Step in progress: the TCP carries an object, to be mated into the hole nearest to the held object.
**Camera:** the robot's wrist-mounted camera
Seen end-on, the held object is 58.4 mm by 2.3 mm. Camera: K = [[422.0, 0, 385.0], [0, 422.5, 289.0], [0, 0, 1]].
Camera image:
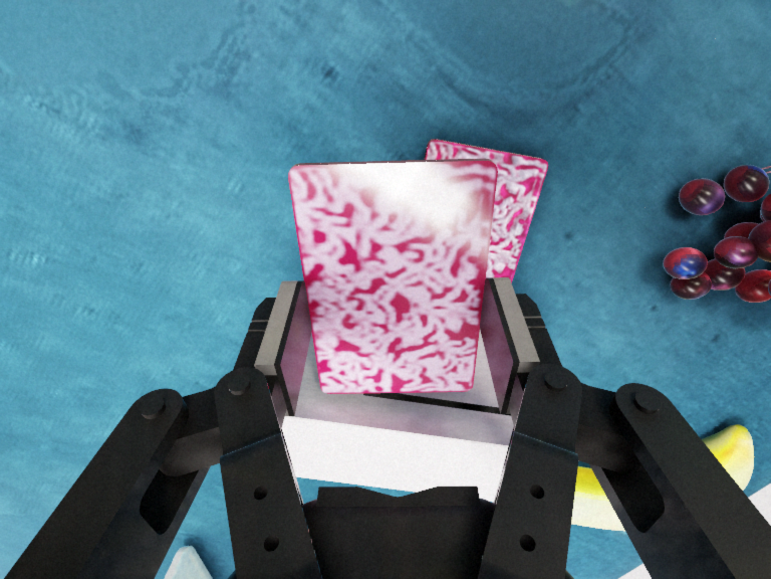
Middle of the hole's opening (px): x=447, y=403
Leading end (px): x=396, y=390
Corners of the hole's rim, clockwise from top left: x=376, y=390, x=515, y=410, x=518, y=416, x=376, y=396
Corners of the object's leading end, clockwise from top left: x=323, y=389, x=469, y=387, x=470, y=391, x=323, y=394
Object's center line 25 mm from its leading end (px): x=395, y=340
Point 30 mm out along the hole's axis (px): x=465, y=342
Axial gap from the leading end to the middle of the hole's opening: 8.4 mm
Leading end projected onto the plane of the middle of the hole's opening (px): x=392, y=407

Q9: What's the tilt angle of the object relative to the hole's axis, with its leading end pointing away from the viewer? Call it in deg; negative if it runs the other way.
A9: 11

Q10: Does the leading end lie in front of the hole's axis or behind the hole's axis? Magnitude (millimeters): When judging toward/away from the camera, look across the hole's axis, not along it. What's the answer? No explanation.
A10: 12.5 mm in front

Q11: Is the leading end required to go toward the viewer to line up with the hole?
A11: No

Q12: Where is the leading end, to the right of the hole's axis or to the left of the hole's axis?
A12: Left
